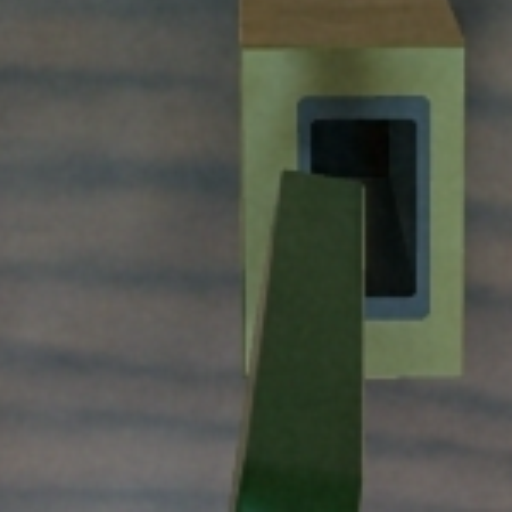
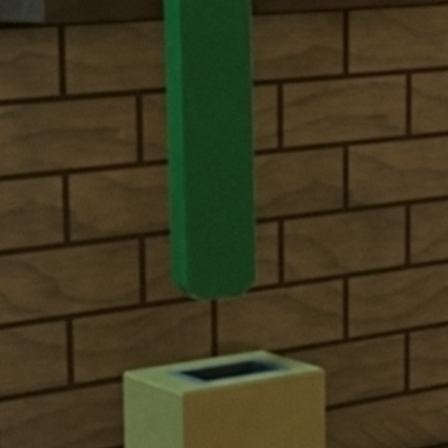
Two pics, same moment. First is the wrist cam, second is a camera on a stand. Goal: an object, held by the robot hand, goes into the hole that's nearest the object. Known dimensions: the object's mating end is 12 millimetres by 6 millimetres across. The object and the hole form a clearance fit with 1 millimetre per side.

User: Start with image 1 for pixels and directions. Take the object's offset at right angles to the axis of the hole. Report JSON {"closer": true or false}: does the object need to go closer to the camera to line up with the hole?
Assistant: {"closer": false}
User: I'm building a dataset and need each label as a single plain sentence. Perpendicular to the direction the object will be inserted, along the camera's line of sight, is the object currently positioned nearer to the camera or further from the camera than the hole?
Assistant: It is positioned nearer to the camera.
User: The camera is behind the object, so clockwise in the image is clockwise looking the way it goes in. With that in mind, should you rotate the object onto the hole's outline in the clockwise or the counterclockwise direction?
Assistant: Rotate it in the counterclockwise direction.
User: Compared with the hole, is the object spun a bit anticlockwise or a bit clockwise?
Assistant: clockwise
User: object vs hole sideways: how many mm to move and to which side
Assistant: 4.3 mm, right
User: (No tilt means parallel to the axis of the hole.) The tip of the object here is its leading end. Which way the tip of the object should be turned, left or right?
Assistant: It should be turned to the left.
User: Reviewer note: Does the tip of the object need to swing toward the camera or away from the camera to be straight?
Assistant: The tip needs to swing 2° toward the camera.
